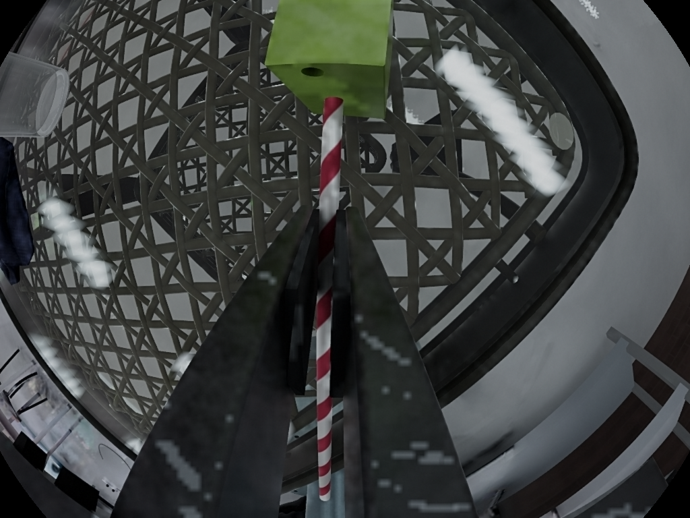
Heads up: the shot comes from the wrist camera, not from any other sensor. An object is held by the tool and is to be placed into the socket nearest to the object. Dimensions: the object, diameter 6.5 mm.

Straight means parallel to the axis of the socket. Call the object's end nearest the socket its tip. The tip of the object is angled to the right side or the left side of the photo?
It is angled to the left side.

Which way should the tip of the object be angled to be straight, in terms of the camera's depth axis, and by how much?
Toward the camera, 4°

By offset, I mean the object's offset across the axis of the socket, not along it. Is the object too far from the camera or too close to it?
Too far from the camera, by 7.7 mm.

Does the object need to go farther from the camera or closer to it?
Closer to the camera, by 7.7 mm.

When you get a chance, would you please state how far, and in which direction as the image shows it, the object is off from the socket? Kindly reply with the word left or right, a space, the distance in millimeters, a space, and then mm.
right 8.3 mm

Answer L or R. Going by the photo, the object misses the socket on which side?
R

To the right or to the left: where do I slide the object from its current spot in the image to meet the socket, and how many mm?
To the left, 8.3 mm
